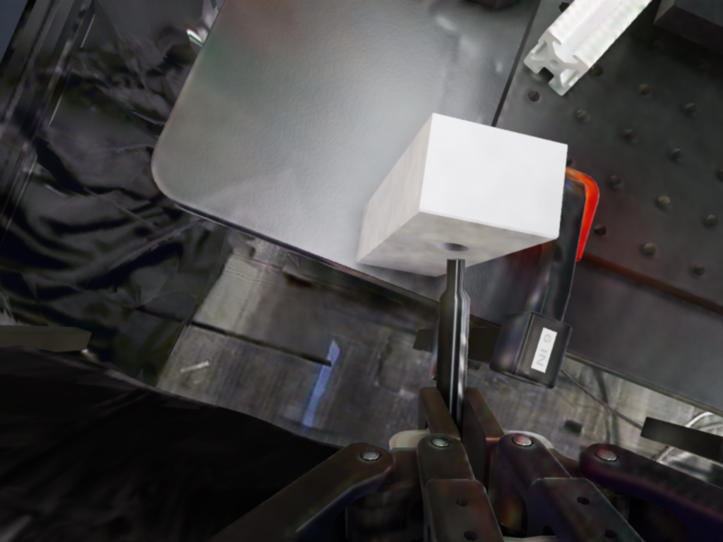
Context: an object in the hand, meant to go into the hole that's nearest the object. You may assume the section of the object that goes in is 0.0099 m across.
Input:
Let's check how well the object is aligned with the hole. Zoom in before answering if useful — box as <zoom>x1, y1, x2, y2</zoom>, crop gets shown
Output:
<zoom>370, 190, 530, 350</zoom>
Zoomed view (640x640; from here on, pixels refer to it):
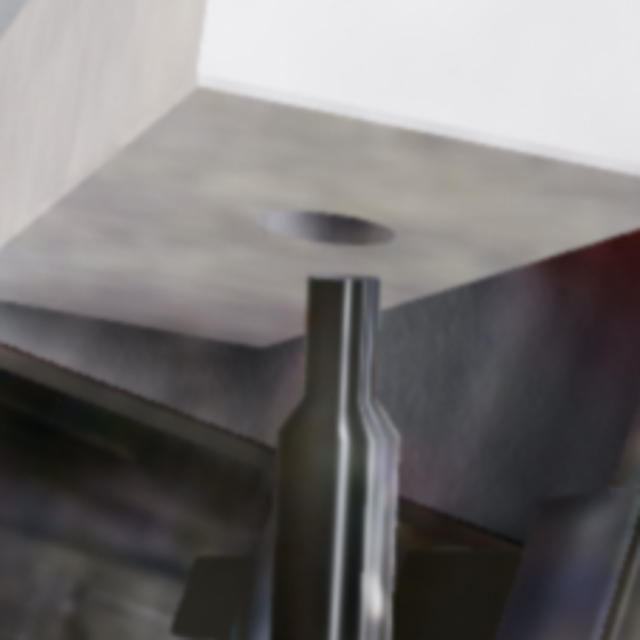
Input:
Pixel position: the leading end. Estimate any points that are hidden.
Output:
(343, 277)
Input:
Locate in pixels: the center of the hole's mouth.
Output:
(325, 228)
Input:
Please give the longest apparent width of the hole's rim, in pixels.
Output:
142 px
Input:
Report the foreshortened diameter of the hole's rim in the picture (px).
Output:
30 px
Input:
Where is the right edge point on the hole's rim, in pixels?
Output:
(396, 236)
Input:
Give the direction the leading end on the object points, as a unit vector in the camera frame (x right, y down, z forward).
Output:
[0.02, -0.99, -0.10]
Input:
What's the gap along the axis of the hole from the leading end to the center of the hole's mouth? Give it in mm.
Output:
4.0 mm
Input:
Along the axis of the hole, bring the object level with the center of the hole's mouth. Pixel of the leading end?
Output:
(350, 230)
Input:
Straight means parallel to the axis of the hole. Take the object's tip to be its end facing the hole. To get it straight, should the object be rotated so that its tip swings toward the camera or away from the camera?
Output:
Away from the camera
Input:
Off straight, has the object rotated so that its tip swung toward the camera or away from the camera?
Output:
Toward the camera
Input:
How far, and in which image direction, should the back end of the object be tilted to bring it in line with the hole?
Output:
5° to the left
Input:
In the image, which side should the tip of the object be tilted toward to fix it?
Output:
Right
